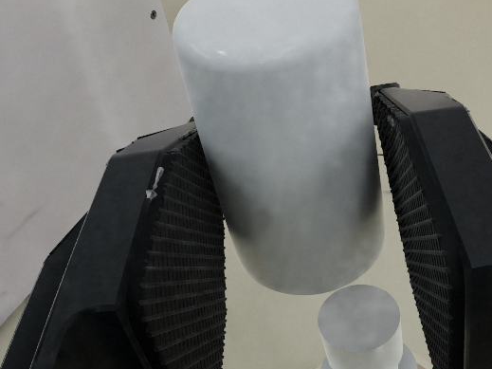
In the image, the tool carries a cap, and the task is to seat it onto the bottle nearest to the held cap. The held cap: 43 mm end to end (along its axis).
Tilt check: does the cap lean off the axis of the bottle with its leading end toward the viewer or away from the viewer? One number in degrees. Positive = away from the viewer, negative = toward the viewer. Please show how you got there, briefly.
Leading end at (310, 236)
30 mm back along its center line: (278, 86)
If it were straight, that would be at (277, 90)
The difference has a component of 3.3 px away from the viewer
At about 4.62 px/mm, that's 3.3 / 4.62 = 0.7 mm
Its top leans asin(0.7 / 30) = 1° that way, so its leading end points toward the viewer
Answer: -1

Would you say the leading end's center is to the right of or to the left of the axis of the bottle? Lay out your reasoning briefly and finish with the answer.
Leading end at (310, 236), bottle at (358, 314)
Gap along the axis ≈ 17.6 mm
Pushed straight on, it lands at (324, 294)
Its miss has a component of 29.1 px to the left
Scale that way ≈ 5.7 px/mm
Offset = 29.1 / 5.7 = 5.1 mm
Answer: Left

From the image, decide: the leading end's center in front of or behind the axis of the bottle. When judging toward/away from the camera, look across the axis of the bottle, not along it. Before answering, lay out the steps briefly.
Leading end at (310, 236), bottle at (358, 314)
Gap along the axis ≈ 17.6 mm
Pushed straight on, it lands at (324, 294)
Its miss has a component of 26.1 px away from the viewer
Scale that way ≈ 4.6 px/mm
Offset = 26.1 / 4.6 = 5.7 mm
Answer: Behind

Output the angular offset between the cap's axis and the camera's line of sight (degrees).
41
